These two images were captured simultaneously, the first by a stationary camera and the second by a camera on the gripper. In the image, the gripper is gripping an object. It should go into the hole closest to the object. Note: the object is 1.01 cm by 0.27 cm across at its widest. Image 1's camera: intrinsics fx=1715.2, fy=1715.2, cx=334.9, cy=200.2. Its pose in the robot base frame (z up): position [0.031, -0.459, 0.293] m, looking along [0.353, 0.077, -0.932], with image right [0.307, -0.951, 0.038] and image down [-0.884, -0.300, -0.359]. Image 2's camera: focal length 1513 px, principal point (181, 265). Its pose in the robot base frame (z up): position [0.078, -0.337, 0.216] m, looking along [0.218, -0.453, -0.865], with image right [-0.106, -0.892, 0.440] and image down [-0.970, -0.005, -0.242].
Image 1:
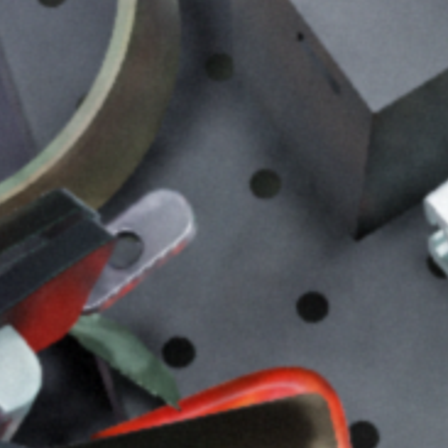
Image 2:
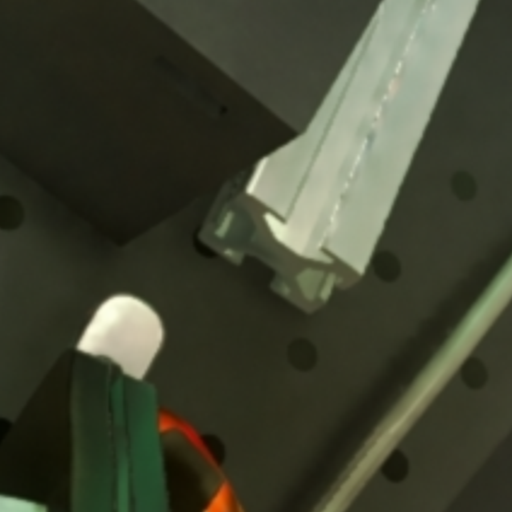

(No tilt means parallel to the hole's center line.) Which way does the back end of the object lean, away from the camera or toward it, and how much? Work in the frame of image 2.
Away from the camera, 9.0 degrees.
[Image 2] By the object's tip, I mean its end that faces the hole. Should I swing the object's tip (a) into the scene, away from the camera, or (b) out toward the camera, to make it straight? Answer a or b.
a
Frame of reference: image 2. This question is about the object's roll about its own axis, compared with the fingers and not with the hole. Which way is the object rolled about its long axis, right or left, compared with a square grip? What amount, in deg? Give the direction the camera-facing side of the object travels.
Left, 7.6 degrees
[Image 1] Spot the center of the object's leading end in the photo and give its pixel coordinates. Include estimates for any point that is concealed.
(187, 202)
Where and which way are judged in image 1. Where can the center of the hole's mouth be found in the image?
(318, 63)
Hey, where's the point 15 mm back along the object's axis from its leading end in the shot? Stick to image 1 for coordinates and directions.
(108, 264)
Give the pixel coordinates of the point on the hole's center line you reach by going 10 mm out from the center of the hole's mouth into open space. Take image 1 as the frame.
(265, 95)
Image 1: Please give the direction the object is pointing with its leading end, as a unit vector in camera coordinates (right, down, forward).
[0.78, -0.61, 0.11]
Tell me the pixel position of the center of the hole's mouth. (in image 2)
(187, 87)
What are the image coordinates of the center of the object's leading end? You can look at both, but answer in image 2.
(142, 301)
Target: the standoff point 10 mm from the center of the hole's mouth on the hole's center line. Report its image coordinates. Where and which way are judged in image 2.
(152, 142)
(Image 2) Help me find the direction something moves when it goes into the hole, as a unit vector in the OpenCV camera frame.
[0.46, -0.76, 0.45]
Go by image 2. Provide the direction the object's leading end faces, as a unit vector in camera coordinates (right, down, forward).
[0.47, -0.83, 0.30]
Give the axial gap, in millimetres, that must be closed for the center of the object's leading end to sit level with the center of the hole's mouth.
30.3 mm
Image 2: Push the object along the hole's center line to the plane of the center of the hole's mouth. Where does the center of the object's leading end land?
(250, 125)
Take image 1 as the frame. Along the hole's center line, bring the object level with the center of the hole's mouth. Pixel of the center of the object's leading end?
(352, 102)
